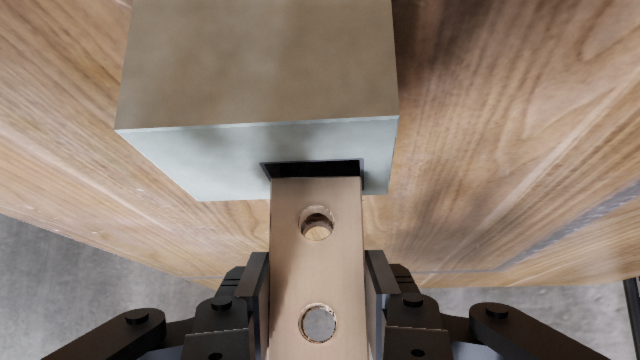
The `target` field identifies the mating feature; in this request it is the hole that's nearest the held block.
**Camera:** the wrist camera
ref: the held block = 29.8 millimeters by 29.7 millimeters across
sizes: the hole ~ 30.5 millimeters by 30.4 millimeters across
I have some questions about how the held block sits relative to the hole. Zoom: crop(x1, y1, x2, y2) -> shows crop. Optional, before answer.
crop(140, 90, 410, 360)
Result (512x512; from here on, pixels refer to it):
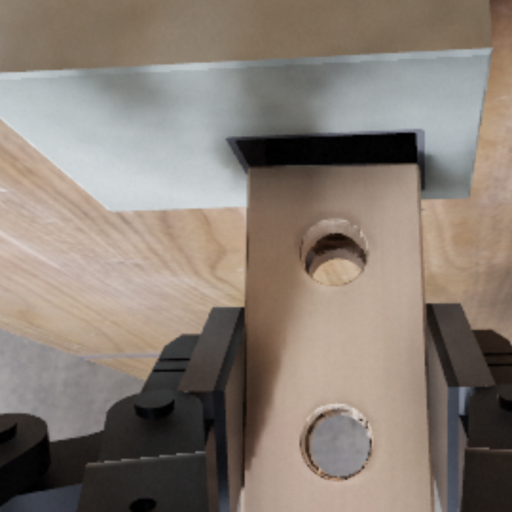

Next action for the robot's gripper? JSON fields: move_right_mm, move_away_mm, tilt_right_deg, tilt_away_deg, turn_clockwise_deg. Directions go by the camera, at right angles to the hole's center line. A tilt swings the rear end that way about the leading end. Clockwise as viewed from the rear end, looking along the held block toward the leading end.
{"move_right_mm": -0.3, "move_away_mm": -6.5, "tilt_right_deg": 0, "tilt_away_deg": -1, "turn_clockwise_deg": -4}

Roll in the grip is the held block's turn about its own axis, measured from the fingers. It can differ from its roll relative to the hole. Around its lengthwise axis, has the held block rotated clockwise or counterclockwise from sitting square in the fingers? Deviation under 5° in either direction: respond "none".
none

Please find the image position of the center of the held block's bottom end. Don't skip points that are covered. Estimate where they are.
(335, 189)

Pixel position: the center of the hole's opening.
(333, 166)

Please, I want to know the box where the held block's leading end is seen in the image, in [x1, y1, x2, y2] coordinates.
[247, 161, 419, 212]

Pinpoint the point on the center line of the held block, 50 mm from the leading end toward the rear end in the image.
(339, 469)

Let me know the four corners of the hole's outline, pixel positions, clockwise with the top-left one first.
(234, 140), (416, 132), (418, 189), (265, 194)

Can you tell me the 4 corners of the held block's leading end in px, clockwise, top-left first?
(247, 165), (419, 161), (410, 209), (265, 212)

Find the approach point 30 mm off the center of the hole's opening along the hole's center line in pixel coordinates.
(335, 331)

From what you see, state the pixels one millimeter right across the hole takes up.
5.5

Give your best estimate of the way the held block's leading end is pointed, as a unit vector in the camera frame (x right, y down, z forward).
[-0.01, -0.95, 0.32]

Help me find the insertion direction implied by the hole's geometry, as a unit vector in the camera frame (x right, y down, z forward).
[-0.01, -0.94, 0.33]

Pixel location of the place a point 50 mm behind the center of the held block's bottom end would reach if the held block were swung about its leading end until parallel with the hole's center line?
(338, 469)

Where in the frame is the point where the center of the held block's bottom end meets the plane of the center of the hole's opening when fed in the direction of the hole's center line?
(335, 178)

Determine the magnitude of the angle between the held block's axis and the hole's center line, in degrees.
1°
